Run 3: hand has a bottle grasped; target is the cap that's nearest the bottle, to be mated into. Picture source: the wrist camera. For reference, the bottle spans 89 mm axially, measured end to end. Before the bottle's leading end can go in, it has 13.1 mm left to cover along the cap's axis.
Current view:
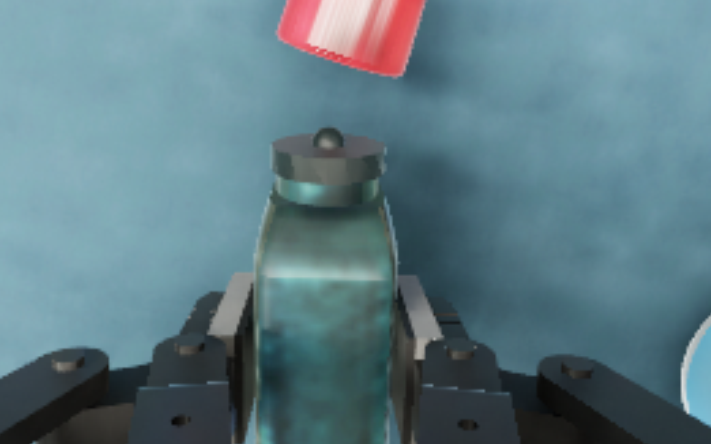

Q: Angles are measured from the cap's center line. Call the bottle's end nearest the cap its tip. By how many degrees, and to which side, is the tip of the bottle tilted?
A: 16° to the left
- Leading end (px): (329, 126)
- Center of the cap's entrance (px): (339, 57)
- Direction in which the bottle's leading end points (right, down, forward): [0.02, -0.96, -0.27]
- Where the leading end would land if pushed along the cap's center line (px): (348, 64)
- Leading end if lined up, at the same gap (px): (321, 114)
